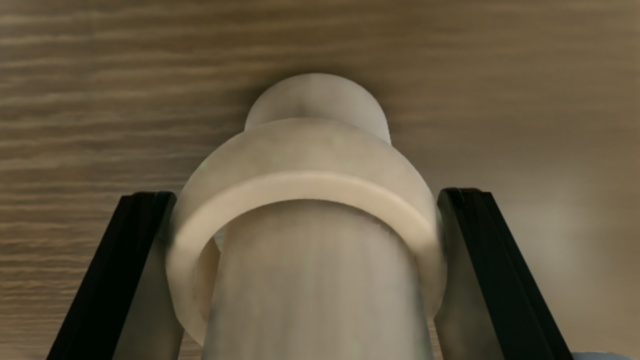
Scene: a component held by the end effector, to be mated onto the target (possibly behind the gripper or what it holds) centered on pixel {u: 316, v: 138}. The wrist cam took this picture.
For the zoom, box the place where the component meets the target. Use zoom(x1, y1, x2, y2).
zoom(90, 0, 450, 360)
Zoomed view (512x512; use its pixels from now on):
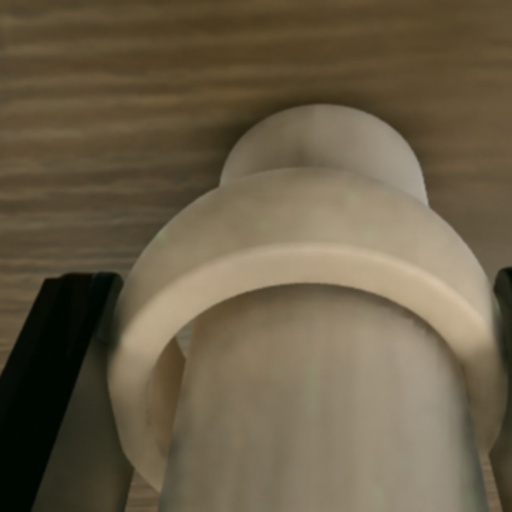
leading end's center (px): (308, 319)
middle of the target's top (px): (322, 196)
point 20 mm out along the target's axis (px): (322, 287)
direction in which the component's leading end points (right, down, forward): [-0.02, -0.54, 0.84]
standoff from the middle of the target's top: 25 mm
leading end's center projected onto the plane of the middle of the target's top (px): (310, 198)
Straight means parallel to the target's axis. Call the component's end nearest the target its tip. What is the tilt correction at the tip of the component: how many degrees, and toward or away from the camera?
6° toward the camera
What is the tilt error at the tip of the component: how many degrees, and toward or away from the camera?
6° away from the camera
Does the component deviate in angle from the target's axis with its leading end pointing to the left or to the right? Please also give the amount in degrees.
1° left
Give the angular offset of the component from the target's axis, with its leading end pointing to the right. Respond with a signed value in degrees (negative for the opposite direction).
-1
